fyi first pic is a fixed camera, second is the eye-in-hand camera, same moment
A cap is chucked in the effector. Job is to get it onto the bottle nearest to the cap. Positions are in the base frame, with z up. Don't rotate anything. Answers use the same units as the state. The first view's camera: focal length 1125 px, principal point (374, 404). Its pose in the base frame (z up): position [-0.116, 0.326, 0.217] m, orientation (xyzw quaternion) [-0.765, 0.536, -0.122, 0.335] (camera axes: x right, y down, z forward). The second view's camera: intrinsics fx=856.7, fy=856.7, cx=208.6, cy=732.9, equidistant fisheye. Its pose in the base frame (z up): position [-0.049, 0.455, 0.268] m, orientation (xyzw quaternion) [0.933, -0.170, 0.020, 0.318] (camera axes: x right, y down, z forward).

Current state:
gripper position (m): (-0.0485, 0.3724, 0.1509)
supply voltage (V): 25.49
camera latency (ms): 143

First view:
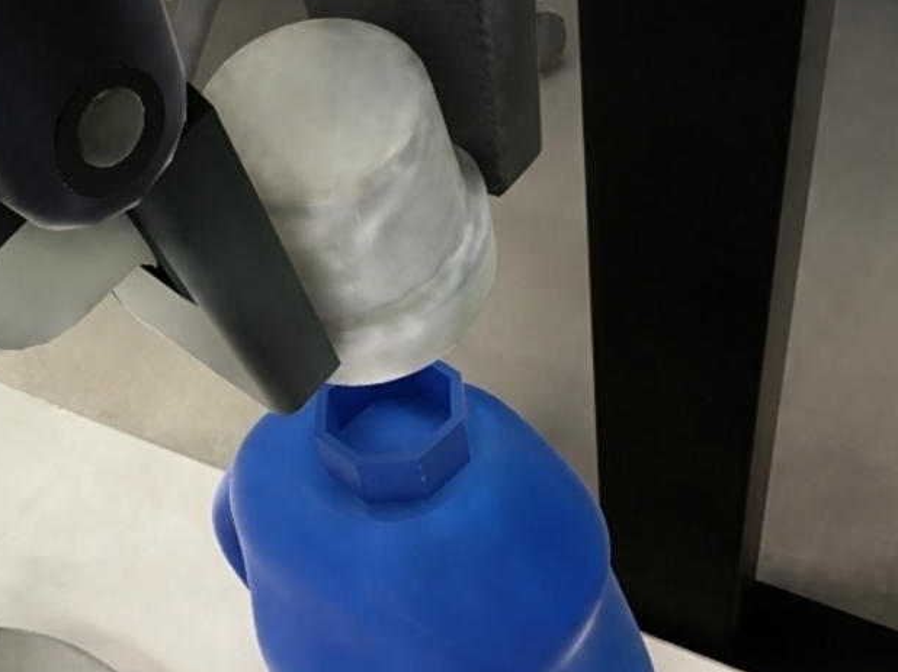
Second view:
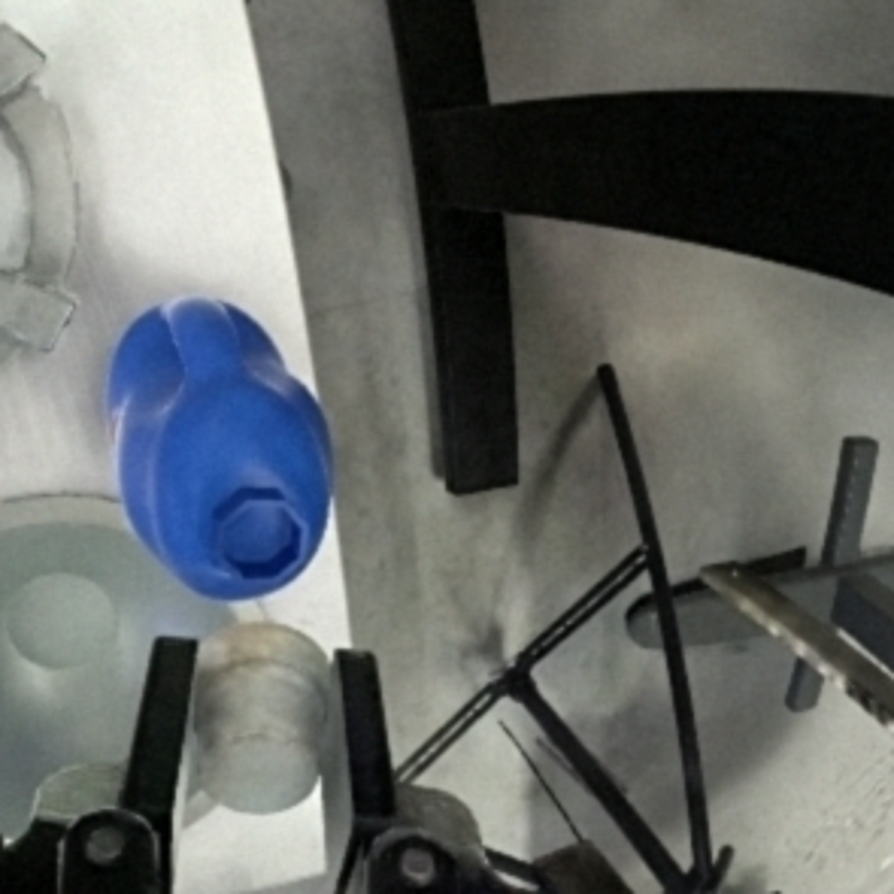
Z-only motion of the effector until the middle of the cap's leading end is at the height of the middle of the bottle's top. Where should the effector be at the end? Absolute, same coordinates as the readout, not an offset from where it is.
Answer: (-0.0485, 0.3724, 0.1180)

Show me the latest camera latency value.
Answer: 143 ms
